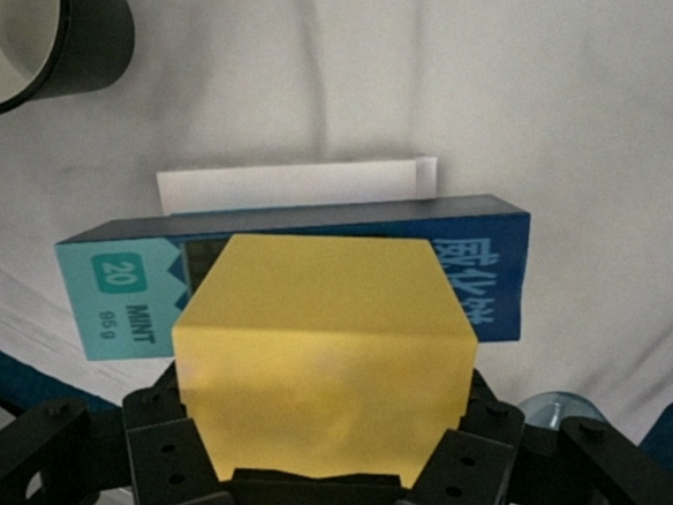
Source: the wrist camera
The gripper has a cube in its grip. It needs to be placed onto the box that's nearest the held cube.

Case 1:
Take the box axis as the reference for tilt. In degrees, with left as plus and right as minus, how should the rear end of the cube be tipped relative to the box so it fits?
+2°
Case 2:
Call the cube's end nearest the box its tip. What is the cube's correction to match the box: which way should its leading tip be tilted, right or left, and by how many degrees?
Right, 2 degrees
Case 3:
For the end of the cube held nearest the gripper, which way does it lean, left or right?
right
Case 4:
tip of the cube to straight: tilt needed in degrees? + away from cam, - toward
+4°
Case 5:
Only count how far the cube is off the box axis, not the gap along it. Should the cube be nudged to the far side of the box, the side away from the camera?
No
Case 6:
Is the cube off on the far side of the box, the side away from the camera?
Yes
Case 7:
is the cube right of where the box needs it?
yes
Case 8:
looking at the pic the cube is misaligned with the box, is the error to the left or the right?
to the right
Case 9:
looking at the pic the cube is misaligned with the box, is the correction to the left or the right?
to the left
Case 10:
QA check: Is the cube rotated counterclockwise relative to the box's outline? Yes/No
No
